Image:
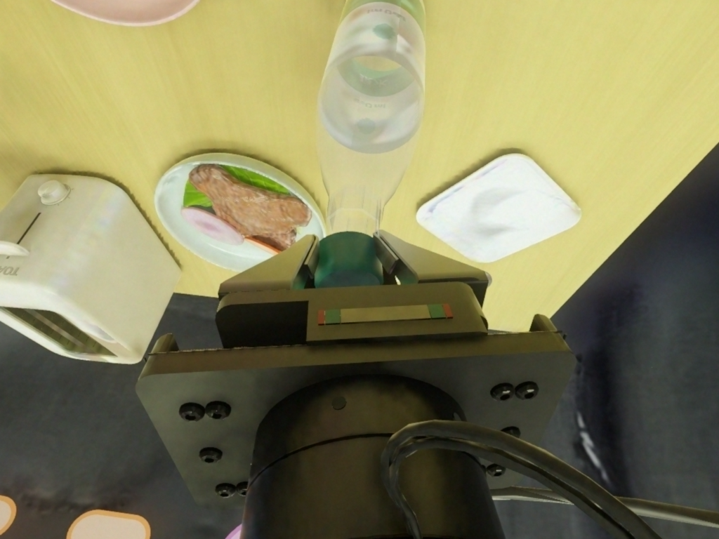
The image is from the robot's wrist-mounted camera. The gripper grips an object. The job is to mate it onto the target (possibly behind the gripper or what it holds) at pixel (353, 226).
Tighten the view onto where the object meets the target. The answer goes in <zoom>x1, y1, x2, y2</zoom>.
<zoom>310, 170, 430, 290</zoom>
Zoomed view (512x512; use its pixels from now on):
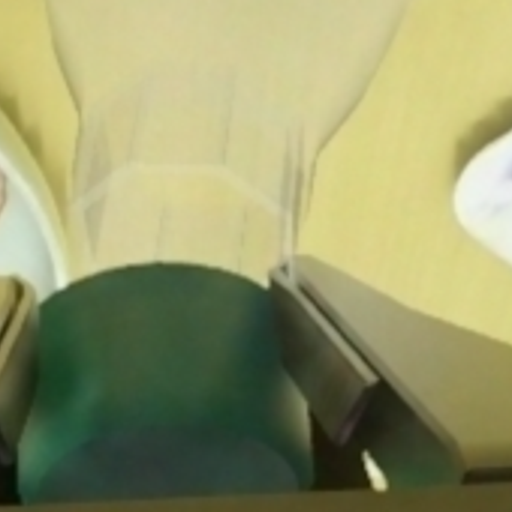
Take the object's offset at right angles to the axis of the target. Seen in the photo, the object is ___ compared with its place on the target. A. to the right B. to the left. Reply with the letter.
B
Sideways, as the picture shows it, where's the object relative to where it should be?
Too far left
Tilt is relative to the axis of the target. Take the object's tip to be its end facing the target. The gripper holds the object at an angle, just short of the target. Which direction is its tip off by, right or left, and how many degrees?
Left, 8.7 degrees
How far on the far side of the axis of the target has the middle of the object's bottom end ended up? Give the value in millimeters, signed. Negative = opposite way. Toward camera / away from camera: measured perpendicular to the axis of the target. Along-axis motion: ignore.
10.8
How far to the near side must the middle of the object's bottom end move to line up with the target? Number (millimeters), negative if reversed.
10.8
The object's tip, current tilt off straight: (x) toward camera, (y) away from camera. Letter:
y
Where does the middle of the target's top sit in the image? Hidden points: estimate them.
[184, 241]
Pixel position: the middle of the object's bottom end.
[160, 358]
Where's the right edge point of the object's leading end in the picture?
[305, 362]
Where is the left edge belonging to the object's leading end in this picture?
[12, 353]
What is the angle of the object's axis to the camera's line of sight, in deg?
51.8 degrees
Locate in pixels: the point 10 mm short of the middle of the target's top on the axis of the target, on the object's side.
[173, 314]
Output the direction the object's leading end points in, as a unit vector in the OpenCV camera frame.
[-0.05, -0.81, 0.59]
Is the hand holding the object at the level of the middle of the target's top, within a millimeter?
no
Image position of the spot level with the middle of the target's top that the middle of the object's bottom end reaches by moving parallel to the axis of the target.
[169, 303]
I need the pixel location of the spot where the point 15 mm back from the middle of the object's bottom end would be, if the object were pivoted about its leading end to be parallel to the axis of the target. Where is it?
[143, 472]
